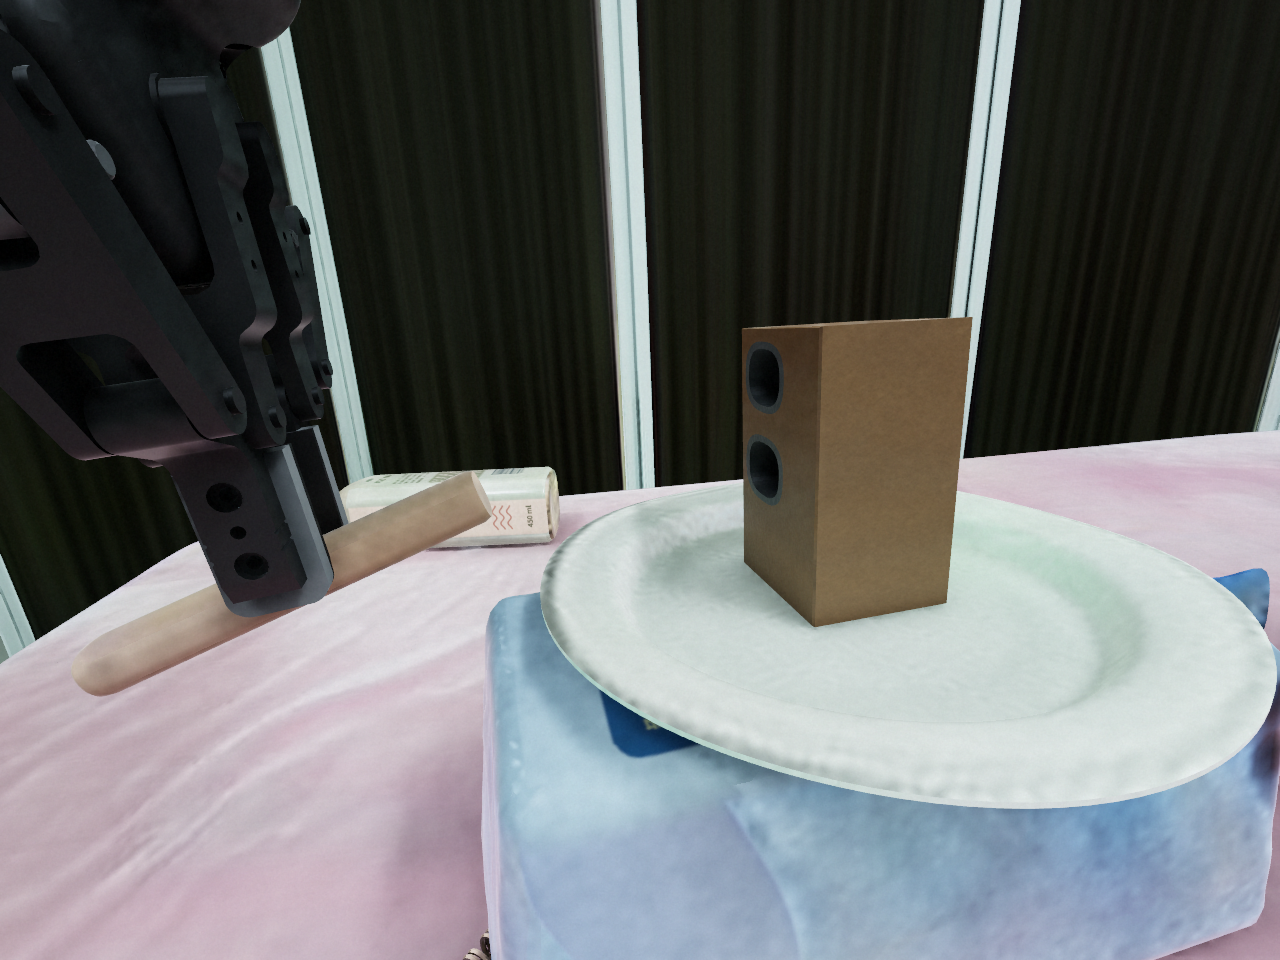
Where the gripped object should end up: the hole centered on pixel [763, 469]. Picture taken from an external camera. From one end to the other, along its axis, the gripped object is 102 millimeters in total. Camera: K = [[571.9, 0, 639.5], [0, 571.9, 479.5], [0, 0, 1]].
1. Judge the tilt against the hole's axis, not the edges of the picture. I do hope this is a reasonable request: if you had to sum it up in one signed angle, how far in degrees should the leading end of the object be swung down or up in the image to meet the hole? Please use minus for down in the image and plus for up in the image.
-18°

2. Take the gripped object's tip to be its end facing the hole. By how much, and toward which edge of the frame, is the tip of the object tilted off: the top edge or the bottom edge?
18° toward the top edge

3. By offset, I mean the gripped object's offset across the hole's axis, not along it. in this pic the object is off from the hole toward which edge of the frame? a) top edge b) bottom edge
a

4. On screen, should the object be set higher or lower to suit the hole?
lower

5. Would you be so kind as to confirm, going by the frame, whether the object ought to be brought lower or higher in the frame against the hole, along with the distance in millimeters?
Lower, 2.5 mm

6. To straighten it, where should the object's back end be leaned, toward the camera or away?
It should be leaned toward the camera.

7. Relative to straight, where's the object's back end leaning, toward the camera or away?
It's leaning away from the camera.

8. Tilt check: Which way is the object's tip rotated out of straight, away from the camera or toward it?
The tip is rotated 4° toward the camera.

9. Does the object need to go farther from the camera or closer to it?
Farther from the camera, by 11.1 mm.

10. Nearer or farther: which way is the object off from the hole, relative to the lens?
Nearer
